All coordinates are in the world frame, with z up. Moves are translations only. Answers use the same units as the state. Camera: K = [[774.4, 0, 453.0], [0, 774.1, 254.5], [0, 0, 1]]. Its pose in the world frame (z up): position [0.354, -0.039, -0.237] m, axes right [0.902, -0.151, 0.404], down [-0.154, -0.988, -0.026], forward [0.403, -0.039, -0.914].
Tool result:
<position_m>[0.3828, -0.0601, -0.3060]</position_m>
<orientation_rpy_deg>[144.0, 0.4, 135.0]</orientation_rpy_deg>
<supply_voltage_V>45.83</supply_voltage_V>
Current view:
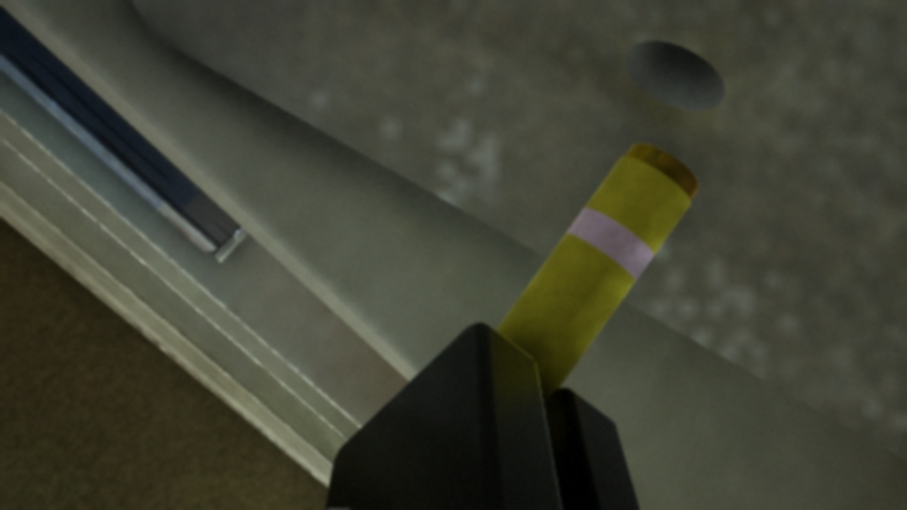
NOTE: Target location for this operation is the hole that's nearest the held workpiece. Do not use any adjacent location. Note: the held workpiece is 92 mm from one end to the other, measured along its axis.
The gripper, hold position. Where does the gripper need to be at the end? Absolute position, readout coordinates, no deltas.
[0.3828, -0.0601, -0.3060]
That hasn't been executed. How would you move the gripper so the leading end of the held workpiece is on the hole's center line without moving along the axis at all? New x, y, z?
[0.3782, -0.0559, -0.3016]
